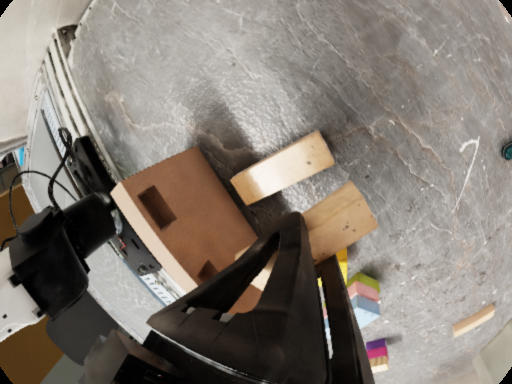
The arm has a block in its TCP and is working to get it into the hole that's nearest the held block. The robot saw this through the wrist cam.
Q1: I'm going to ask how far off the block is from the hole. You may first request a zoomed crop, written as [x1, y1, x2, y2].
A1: [140, 124, 400, 384]
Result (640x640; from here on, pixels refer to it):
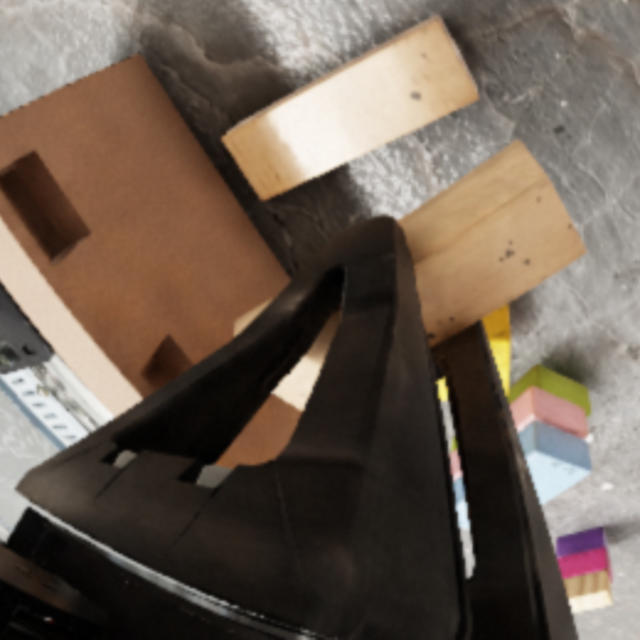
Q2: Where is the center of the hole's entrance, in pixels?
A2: (184, 387)
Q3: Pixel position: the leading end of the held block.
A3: (268, 367)
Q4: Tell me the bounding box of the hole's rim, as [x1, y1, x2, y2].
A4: [139, 332, 222, 440]
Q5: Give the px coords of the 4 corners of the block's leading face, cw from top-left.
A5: (234, 319), (299, 365), (301, 412), (231, 368)
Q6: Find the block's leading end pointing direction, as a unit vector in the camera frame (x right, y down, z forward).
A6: [-0.77, 0.56, 0.32]
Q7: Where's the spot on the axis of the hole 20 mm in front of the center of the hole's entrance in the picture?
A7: (240, 374)
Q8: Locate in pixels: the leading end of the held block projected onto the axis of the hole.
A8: (264, 368)
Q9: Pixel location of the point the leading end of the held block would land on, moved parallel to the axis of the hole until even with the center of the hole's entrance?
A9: (188, 385)
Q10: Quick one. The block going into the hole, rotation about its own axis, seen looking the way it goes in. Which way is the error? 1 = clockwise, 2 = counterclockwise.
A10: 2
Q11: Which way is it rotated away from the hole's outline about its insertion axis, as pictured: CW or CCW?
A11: CCW
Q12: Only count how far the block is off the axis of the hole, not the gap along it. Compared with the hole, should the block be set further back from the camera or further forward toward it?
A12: Further forward
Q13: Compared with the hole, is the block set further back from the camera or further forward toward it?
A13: Further back
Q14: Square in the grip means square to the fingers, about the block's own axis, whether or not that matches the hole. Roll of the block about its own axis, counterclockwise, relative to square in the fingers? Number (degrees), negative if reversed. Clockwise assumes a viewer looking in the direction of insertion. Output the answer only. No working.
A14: 7
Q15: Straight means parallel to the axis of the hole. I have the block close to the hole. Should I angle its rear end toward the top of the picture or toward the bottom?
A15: Bottom
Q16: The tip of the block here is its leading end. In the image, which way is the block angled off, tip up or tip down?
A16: Tip down
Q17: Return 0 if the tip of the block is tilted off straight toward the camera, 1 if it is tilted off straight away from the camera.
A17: 0
